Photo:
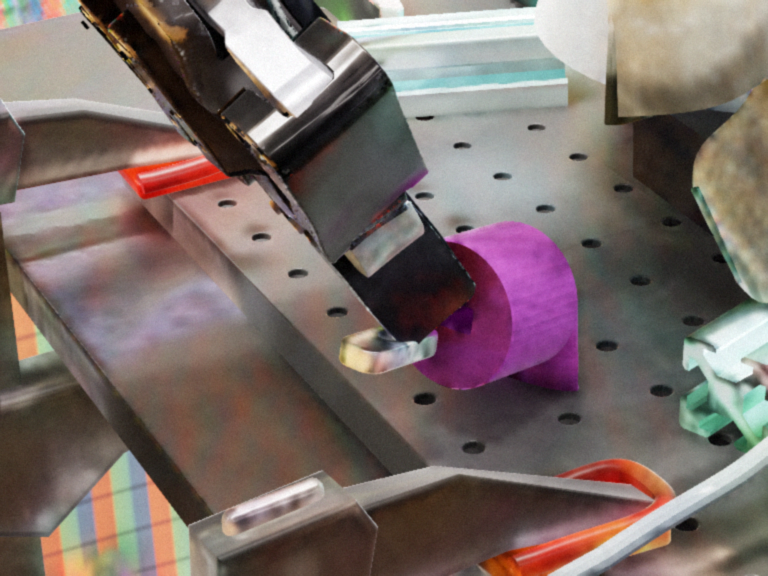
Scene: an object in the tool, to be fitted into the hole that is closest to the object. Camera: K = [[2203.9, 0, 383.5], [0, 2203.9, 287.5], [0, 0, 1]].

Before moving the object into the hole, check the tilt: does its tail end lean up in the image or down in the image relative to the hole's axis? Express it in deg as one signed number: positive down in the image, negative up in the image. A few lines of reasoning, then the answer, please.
Leading end at (423, 335)
20 mm back along its center line: (369, 353)
If it were straight, that would be at (369, 353)
The difference has a component of 0.6 px up in the image
At about 4.5 px/mm, that's 0.6 / 4.5 = 0.1 mm
Its tail end leans asin(0.1 / 20) = 0° that way
Final answer: 0
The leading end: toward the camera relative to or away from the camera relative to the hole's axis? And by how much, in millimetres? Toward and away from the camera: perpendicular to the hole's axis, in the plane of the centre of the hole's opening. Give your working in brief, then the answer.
Leading end at (423, 335), hole at (450, 315)
Gap along the axis ≈ 10.6 mm
Pushed straight in, it lands at (451, 326)
Its miss has a component of 2.8 px away from the camera
Scale that way ≈ 3.36 px/mm
Offset = 2.8 / 3.36 = 0.8 mm
Final answer: Away, 0.8 mm
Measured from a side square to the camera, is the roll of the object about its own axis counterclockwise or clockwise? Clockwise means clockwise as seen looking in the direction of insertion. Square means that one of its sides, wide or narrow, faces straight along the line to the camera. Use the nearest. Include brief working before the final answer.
Across its leading end, its midline runs from (422, 346) to (425, 324)
Square to the camera, that would run from (427, 346) to (420, 324)
So it's rolled about 32° clockwise
Final answer: Clockwise
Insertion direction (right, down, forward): [0.61, -0.18, 0.77]
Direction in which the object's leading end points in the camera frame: [0.62, -0.18, 0.76]
